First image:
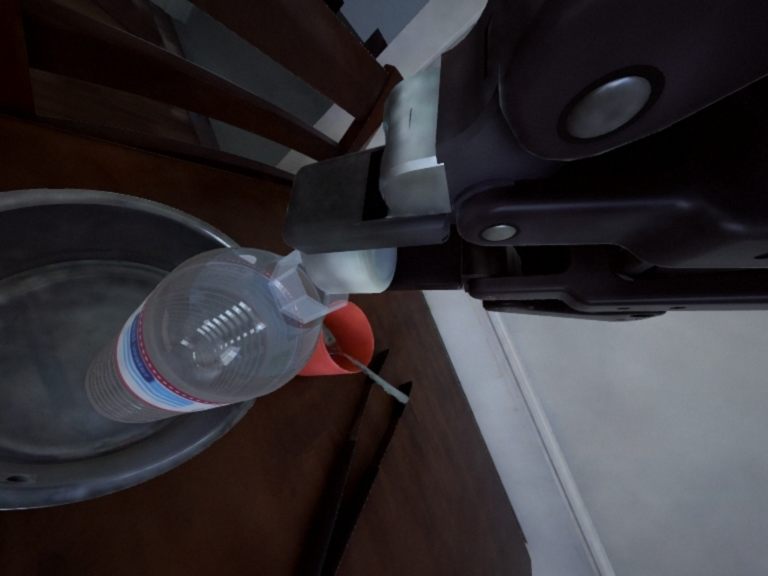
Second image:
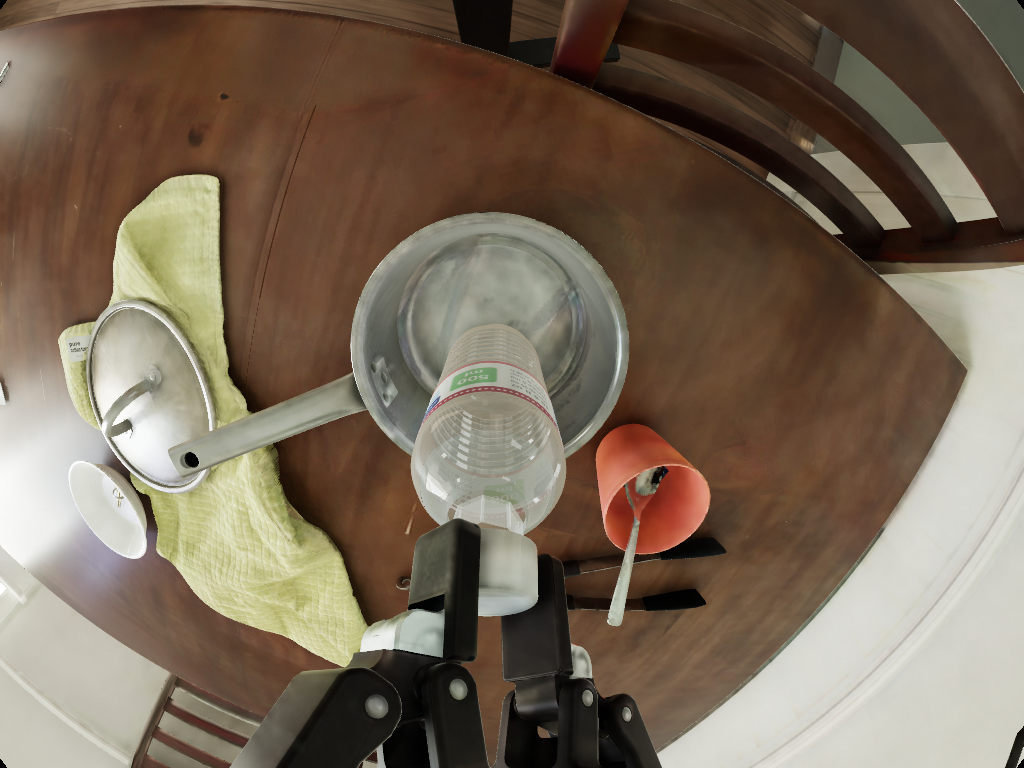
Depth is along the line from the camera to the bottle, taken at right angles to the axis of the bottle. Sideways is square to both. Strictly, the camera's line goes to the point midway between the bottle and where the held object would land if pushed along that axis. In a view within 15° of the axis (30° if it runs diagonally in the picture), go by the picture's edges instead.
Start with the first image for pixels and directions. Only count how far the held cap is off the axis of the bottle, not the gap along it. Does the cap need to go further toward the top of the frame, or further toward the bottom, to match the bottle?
Further toward the bottom

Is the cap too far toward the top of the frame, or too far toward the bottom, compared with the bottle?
Too far toward the top

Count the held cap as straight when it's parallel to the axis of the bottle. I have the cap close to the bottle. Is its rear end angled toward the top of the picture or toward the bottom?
Bottom

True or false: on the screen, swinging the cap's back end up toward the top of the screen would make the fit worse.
False
